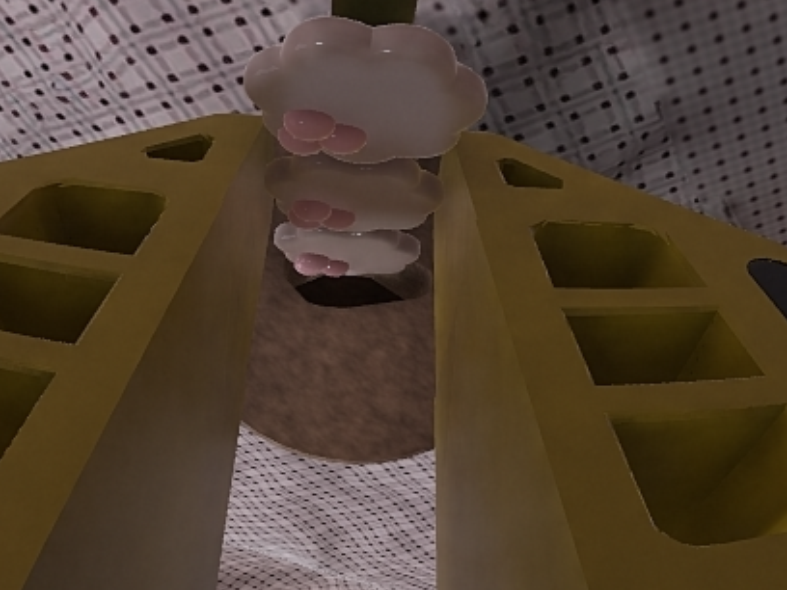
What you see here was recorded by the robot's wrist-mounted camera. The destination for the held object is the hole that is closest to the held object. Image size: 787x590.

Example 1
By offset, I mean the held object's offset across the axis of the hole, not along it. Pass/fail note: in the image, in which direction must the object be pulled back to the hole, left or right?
Right
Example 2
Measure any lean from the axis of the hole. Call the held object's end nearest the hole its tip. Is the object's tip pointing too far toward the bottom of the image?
Yes
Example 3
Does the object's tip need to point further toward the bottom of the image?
No
